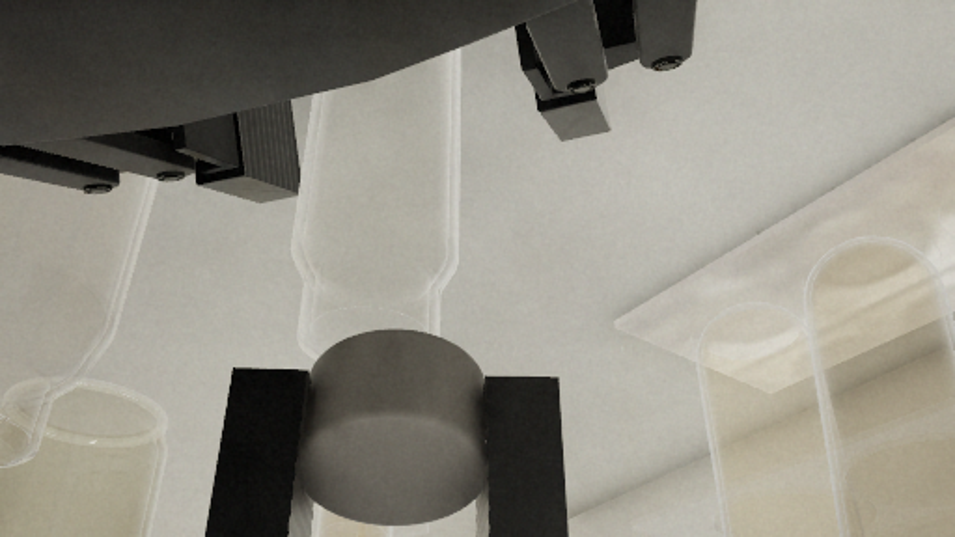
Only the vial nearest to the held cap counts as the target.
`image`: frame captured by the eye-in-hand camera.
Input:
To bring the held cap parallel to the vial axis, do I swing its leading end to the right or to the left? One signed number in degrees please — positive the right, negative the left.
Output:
-1
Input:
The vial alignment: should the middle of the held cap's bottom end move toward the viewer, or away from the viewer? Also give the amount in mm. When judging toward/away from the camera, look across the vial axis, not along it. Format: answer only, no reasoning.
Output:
2.2 mm toward
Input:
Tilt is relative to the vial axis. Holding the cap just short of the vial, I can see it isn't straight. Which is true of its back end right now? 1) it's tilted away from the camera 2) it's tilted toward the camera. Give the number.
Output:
2
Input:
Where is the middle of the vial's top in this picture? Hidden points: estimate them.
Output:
(368, 352)
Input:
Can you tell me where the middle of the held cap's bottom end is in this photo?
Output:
(397, 386)
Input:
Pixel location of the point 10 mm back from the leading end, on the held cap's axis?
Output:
(392, 459)
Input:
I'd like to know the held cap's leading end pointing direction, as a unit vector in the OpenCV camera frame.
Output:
[-0.01, -0.68, 0.74]
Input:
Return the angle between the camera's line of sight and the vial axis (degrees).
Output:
61
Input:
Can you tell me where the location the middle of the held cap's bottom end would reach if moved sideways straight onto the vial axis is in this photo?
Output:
(366, 375)
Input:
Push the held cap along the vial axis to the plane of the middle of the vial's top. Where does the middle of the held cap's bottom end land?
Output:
(398, 363)
